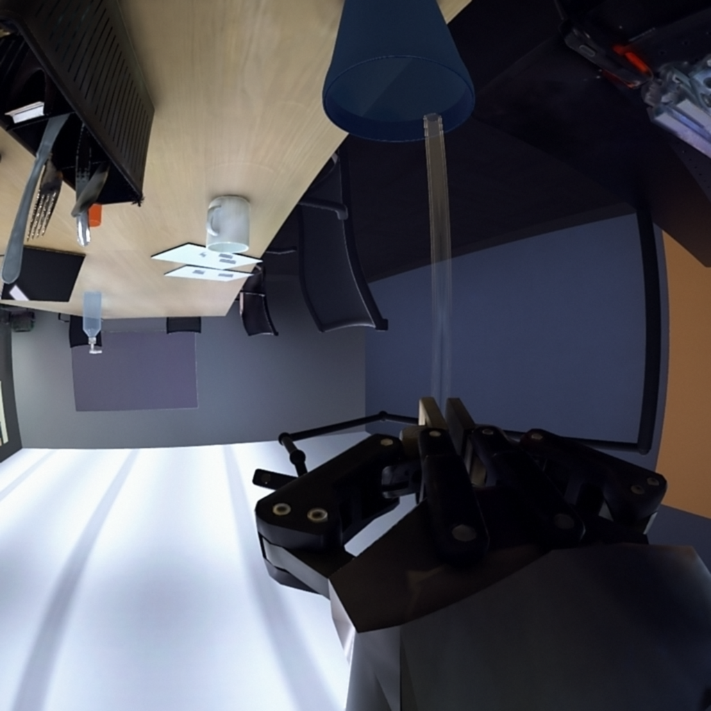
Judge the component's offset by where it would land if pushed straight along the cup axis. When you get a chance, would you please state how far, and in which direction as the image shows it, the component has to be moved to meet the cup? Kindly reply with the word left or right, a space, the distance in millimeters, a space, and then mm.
left 17.7 mm
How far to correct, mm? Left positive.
17.7 mm
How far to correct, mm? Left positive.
17.7 mm
